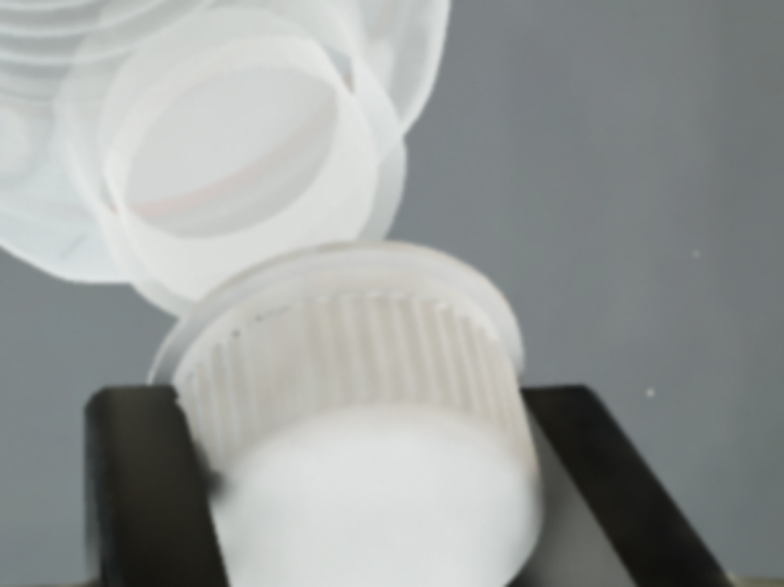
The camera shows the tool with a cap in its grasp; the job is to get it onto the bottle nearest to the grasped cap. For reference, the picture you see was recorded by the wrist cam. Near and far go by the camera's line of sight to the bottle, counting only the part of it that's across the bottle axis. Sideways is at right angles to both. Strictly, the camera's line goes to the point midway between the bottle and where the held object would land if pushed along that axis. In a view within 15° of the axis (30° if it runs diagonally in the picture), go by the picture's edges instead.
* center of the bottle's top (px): [250, 191]
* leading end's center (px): [331, 378]
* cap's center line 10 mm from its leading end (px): [350, 478]
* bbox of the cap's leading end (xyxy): [146, 235, 519, 504]
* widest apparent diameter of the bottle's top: 265 px
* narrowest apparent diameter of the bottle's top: 229 px
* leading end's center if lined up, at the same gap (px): [340, 381]
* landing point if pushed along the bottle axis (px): [242, 188]
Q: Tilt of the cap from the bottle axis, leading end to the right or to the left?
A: right
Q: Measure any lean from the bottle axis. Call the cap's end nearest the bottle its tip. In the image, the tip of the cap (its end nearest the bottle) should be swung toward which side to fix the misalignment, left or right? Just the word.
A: left
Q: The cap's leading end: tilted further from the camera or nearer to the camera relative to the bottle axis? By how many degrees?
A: 12° nearer
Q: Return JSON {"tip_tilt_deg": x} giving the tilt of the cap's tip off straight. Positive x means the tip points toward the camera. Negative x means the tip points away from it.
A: {"tip_tilt_deg": 12}
